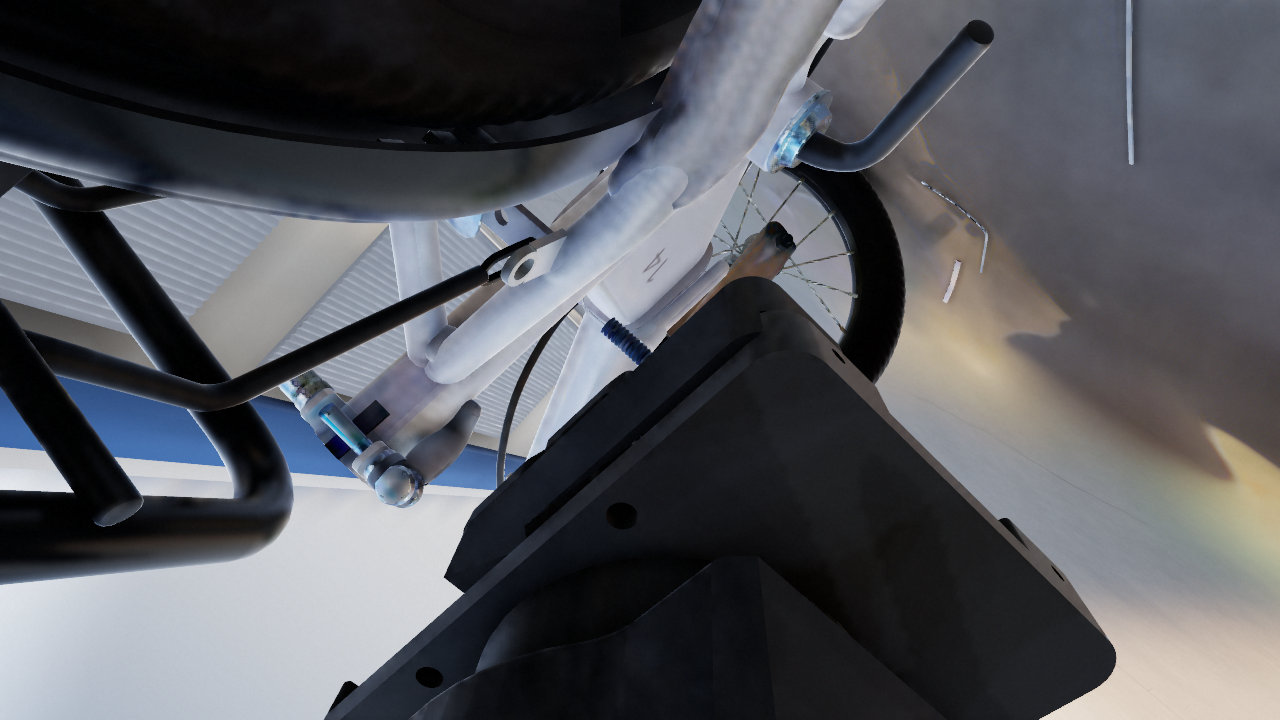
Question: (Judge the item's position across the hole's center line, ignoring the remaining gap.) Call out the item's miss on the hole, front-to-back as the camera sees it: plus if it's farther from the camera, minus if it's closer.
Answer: +6.7 mm

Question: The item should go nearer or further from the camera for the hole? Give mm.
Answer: Nearer, 6.7 mm.

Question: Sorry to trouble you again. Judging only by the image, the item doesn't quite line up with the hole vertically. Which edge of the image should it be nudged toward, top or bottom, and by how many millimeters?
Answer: Bottom, 4.3 mm

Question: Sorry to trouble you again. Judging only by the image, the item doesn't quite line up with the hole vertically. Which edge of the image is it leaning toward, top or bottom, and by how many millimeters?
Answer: Top, 4.3 mm
